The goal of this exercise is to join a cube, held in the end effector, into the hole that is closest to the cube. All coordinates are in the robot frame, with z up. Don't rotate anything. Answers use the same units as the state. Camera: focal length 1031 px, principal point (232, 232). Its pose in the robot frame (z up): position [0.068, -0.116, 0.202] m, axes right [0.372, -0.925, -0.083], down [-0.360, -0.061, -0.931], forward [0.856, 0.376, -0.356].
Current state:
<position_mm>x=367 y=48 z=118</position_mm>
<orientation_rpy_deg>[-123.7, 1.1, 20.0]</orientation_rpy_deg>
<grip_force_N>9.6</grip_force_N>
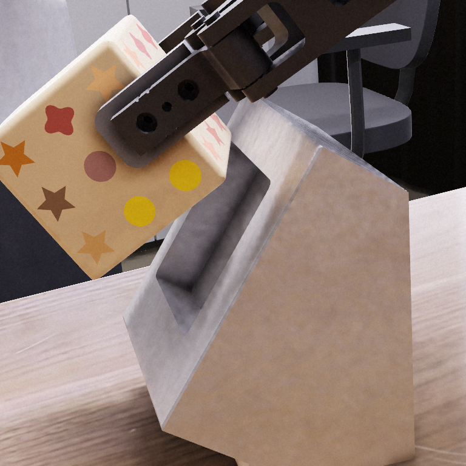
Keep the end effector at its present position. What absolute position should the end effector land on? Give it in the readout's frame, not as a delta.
x=367 y=48 z=118
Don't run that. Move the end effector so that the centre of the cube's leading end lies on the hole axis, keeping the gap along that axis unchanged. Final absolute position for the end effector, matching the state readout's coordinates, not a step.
x=363 y=46 z=117
